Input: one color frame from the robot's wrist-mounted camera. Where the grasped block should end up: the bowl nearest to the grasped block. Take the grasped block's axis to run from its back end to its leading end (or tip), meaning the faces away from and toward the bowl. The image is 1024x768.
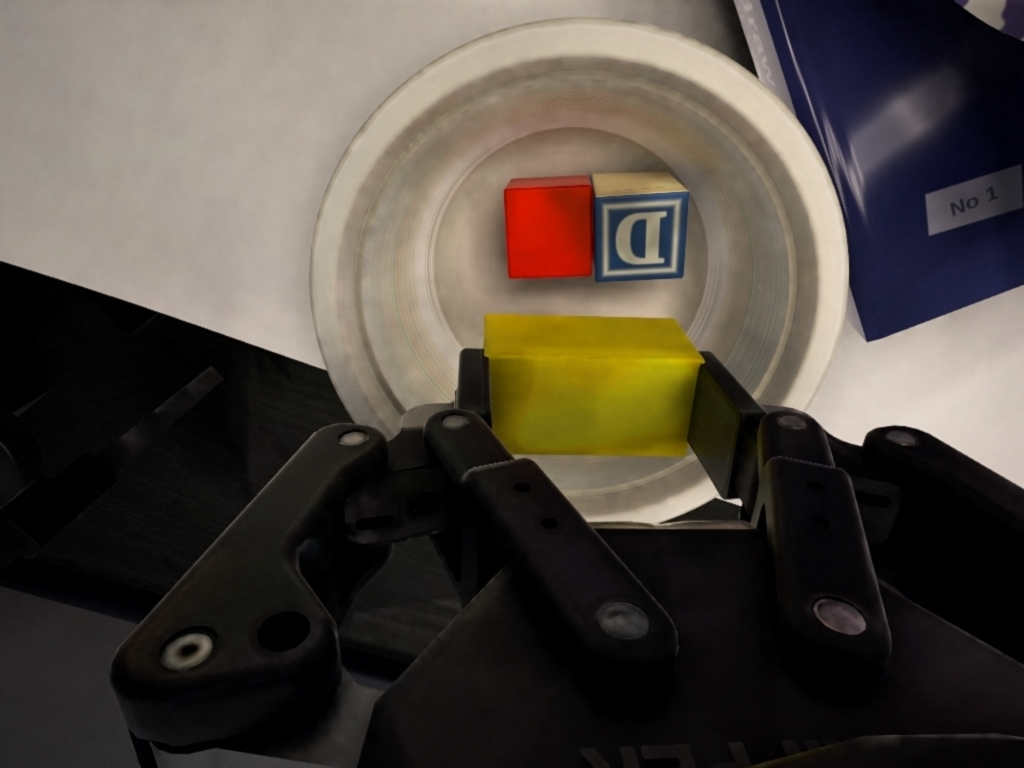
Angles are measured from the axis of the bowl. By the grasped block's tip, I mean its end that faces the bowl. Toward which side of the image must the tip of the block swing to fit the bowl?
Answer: Right

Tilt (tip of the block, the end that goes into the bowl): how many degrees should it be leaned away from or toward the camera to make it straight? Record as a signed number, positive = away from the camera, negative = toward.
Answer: 3°

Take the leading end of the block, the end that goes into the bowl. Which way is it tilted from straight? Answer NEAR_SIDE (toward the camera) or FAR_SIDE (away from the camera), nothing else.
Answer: NEAR_SIDE

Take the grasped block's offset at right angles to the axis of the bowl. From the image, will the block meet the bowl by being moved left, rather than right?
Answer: Yes

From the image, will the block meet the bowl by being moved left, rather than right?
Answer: Yes

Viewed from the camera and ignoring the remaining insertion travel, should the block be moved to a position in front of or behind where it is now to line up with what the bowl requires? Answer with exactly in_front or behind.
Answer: in_front

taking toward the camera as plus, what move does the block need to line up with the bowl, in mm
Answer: +10.7 mm
